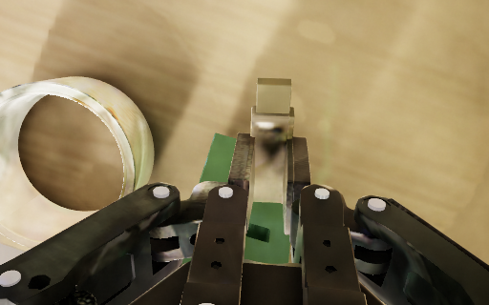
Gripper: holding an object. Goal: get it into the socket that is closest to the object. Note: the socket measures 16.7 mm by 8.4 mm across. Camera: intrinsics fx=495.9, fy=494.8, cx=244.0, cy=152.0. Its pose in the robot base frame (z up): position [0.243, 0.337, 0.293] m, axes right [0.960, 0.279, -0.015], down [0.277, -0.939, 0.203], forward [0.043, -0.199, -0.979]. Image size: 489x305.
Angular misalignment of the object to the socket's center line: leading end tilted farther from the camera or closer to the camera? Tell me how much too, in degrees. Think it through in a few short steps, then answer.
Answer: If it were straight, the object would be seen about 48° from end-on
It's seen about 45° from end-on
Its back end leans 48 - 45 = 3° closer to the camera, so its leading end points farther from the camera
Answer: Farther, 3 degrees

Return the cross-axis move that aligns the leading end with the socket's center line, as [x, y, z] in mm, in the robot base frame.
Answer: [-1.5, -0.8, 1.5]

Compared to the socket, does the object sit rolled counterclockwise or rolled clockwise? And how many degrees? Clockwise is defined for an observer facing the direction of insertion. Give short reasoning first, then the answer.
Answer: Across its leading end, its midline runs from (248, 197) to (285, 198)
Matched to the socket, that would run from (248, 195) to (285, 199)
So it's rolled about 7° counterclockwise
Answer: Counterclockwise, 7 degrees

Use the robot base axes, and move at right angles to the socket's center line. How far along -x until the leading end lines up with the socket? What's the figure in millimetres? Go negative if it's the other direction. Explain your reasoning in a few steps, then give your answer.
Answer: Move right ≈ -1.2 mm, along [0.99, -0.06, 0.13]
Move farther from the camera ≈ -1.9 mm, along [0.15, 0.44, -0.89]
x: -1.2 × 0.99 + -1.9 × 0.15 = -1.5 mm
Answer: 1.5

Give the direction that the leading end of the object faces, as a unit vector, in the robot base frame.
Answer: [0.22, -0.86, -0.47]

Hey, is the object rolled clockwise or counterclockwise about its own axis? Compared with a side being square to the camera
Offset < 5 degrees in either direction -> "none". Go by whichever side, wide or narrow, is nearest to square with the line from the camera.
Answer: none

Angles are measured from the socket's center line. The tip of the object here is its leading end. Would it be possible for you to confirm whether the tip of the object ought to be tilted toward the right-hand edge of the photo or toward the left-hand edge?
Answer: It ought to be tilted toward the left-hand edge.

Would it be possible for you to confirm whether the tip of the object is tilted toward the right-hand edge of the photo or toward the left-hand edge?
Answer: It is tilted toward the right-hand edge.

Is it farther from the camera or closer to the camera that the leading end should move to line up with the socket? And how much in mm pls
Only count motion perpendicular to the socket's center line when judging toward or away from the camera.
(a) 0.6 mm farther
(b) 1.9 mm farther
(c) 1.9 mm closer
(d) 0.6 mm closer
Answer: c
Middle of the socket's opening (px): (251, 230)
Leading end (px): (267, 197)
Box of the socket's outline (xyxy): [231, 218, 270, 242]
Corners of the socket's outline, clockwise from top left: (234, 218), (270, 229), (268, 242), (231, 232)
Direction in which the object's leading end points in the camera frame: [-0.02, 0.77, 0.64]
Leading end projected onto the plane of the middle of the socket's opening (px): (255, 228)
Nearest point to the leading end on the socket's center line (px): (263, 199)
